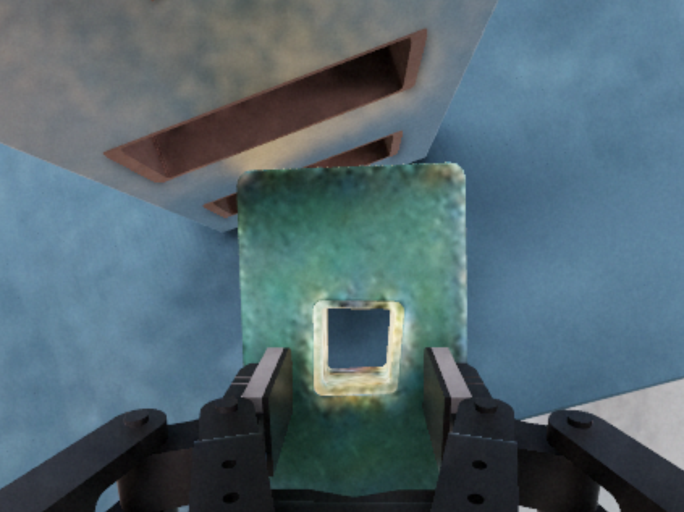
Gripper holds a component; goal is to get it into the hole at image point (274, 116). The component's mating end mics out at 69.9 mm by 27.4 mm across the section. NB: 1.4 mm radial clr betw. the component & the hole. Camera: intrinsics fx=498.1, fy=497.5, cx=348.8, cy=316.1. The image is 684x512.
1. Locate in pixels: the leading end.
[351, 170]
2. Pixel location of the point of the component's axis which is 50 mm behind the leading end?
[355, 322]
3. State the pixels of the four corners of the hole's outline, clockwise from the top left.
[117, 149], [413, 36], [402, 89], [168, 178]
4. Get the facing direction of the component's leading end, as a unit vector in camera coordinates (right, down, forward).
[-0.02, -0.99, -0.14]
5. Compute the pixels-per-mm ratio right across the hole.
3.8
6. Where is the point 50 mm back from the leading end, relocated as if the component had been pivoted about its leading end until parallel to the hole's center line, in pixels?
[403, 315]
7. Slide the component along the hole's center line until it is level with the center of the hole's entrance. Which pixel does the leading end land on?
[338, 134]
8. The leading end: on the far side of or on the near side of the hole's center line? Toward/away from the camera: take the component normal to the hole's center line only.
Far side
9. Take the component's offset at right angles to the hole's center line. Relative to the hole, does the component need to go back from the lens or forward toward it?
Forward toward the lens, 33.2 mm.
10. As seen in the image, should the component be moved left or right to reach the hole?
Left
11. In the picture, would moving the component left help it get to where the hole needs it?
Yes
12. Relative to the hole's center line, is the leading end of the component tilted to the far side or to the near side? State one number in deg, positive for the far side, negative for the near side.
-5
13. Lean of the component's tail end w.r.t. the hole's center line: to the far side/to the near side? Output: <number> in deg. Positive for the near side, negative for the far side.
-5
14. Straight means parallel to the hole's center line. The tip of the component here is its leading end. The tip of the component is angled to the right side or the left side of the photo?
It is angled to the right side.
